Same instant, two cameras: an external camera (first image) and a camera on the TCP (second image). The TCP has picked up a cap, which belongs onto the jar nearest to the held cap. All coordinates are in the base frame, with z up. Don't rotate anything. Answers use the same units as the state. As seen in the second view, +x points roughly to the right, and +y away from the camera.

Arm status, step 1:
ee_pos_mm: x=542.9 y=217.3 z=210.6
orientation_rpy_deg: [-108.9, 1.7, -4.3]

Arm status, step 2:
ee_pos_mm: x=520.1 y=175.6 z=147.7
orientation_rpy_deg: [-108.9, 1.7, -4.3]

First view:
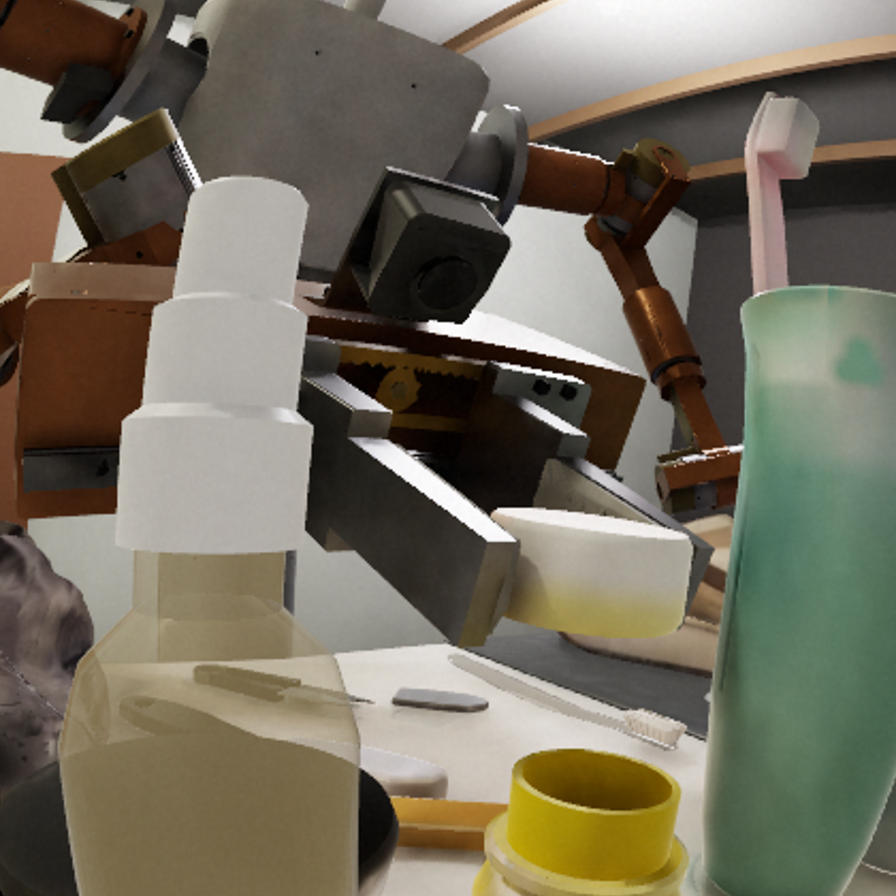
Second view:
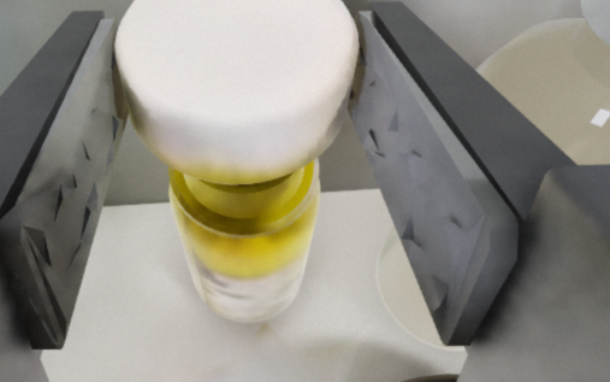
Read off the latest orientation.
[-108.9, 1.7, -4.3]
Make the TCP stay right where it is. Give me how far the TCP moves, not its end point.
x=0.0 y=0.0 z=0.0
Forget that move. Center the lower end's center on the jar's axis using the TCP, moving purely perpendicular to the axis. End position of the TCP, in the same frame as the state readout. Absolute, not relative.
x=521.5 y=184.9 z=147.7
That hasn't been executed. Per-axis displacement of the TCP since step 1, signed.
x=-22.8 y=-41.7 z=-62.9
